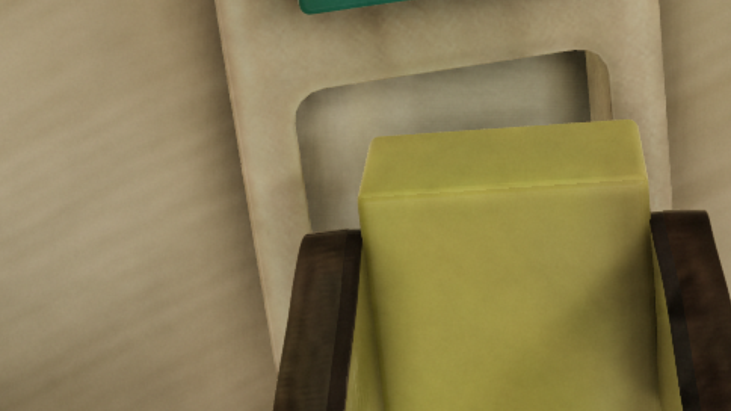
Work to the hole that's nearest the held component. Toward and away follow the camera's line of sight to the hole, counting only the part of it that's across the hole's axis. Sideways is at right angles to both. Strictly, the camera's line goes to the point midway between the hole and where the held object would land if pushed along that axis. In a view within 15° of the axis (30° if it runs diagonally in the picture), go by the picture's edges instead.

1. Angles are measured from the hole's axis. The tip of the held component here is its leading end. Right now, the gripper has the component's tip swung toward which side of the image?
Right
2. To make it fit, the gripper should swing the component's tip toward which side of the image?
Left
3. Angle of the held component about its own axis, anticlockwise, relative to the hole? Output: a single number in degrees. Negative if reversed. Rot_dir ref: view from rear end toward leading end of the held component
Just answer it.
-0.6
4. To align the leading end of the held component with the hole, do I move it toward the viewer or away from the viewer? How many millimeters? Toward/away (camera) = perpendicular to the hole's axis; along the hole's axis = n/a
2 mm toward
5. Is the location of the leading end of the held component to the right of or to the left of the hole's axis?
right
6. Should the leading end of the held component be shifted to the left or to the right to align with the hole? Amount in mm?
4 mm left
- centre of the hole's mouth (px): (467, 210)
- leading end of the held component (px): (513, 246)
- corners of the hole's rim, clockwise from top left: (290, 94), (608, 43), (628, 317), (330, 371)
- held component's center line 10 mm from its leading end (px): (513, 287)
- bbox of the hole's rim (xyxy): [290, 43, 628, 371]
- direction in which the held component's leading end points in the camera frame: [0.04, -0.31, 0.95]
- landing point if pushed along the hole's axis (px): (496, 209)
